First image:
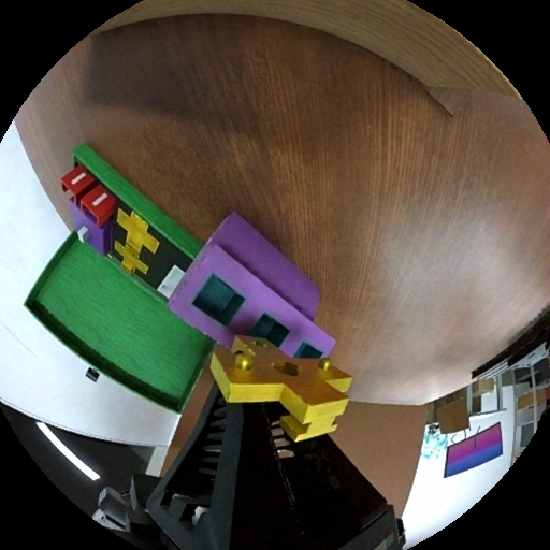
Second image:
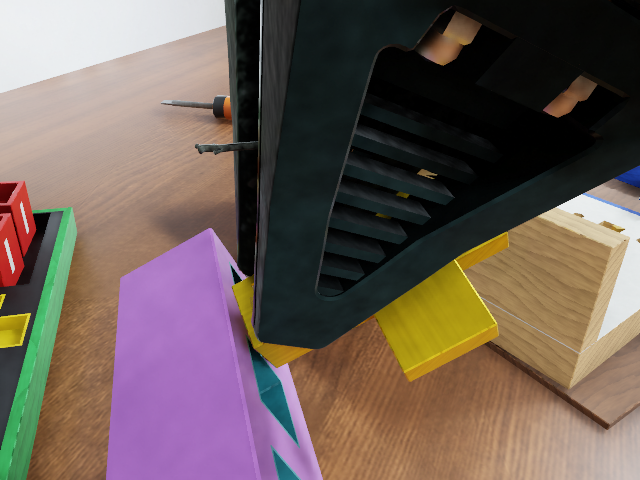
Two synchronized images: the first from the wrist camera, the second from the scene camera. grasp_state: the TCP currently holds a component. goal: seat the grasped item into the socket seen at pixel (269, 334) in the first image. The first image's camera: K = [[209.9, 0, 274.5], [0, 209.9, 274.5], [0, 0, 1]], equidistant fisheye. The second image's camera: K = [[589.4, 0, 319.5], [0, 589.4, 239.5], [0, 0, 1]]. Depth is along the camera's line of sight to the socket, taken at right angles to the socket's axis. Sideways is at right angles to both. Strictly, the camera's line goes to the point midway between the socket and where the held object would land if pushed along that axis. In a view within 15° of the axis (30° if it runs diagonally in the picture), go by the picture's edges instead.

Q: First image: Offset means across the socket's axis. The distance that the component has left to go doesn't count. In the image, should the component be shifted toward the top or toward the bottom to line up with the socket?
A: Toward the top
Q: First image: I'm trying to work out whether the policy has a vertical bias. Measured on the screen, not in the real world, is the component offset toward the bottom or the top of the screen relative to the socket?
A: Bottom
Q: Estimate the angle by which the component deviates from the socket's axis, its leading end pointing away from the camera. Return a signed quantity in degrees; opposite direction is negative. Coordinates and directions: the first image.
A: -1
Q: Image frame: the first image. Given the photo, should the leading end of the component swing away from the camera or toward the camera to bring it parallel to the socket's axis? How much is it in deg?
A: 1° away
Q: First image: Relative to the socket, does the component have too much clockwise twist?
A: No.
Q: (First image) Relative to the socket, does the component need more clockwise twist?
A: Yes.
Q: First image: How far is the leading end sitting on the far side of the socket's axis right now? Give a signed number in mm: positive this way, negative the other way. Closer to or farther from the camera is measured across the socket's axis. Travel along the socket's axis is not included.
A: -5.5
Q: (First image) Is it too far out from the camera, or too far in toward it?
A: Too far in toward the camera, 5.5 mm.
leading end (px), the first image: (247, 348)
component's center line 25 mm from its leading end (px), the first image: (271, 372)
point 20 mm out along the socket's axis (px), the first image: (288, 349)
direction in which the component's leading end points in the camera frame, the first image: [-0.47, -0.08, 0.88]
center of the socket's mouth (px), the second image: (272, 389)
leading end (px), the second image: (253, 327)
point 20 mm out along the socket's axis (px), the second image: (353, 344)
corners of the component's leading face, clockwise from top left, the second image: (230, 285), (254, 309), (276, 369), (252, 348)
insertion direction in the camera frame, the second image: [-0.87, 0.49, 0.02]
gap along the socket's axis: 3.0 mm
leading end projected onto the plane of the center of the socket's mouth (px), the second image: (241, 334)
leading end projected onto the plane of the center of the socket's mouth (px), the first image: (245, 346)
